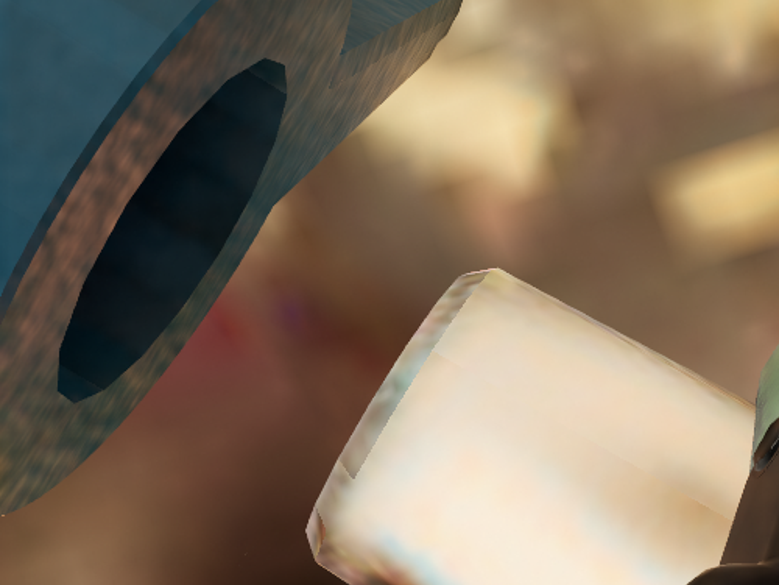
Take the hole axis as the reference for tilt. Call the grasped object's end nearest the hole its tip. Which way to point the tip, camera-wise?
Toward the camera.
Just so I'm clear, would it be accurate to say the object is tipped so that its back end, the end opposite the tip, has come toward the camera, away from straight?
Yes
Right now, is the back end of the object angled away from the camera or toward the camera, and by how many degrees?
Toward the camera, 3 degrees
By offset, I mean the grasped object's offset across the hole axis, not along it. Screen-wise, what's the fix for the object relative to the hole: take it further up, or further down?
Take it further up on the screen.
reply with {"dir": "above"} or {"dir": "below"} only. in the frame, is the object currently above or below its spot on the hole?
{"dir": "below"}
